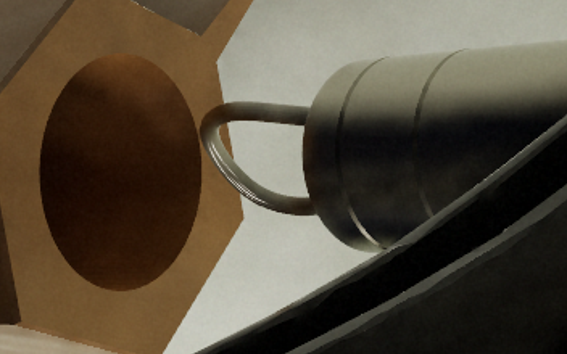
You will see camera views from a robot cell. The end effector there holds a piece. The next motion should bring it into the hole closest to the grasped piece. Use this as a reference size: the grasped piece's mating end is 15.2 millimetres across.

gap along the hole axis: 5.0 mm
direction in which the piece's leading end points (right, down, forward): [-0.76, 0.14, 0.63]
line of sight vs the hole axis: 47°
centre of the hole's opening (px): (125, 170)
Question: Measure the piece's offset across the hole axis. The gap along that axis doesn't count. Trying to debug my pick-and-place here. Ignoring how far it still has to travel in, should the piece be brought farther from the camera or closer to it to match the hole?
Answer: Closer
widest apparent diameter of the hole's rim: 238 px
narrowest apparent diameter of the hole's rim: 162 px
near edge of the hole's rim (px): (39, 175)
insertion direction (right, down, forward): [-0.84, 0.12, 0.54]
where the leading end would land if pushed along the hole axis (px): (172, 164)
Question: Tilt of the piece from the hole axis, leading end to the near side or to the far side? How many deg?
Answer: far side, 7°
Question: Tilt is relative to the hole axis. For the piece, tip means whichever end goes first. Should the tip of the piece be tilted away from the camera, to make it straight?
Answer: No
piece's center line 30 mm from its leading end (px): (495, 147)
